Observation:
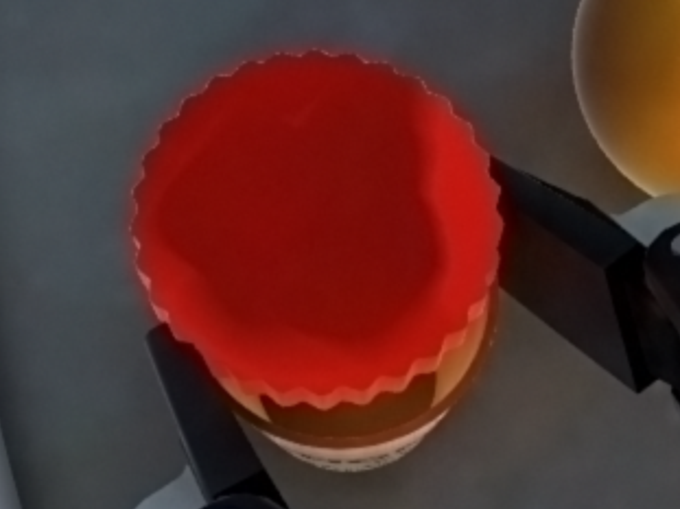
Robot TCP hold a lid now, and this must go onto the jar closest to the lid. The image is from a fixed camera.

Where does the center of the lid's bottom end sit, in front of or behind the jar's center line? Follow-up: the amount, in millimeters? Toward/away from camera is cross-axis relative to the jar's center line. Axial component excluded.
Behind, 7.4 mm
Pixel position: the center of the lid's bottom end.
(317, 231)
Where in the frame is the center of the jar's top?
(336, 286)
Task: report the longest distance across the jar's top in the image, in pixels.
325 px
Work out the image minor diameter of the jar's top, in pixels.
308 px
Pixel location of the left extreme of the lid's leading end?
(138, 243)
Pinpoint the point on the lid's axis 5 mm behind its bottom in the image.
(316, 217)
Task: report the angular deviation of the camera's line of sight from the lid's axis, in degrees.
23°
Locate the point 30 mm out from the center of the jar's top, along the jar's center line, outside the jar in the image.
(329, 201)
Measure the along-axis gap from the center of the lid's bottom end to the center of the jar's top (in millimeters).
2.1 mm
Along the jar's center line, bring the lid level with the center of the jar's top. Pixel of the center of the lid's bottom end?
(318, 237)
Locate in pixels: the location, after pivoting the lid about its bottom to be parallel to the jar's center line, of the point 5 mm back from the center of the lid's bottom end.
(315, 218)
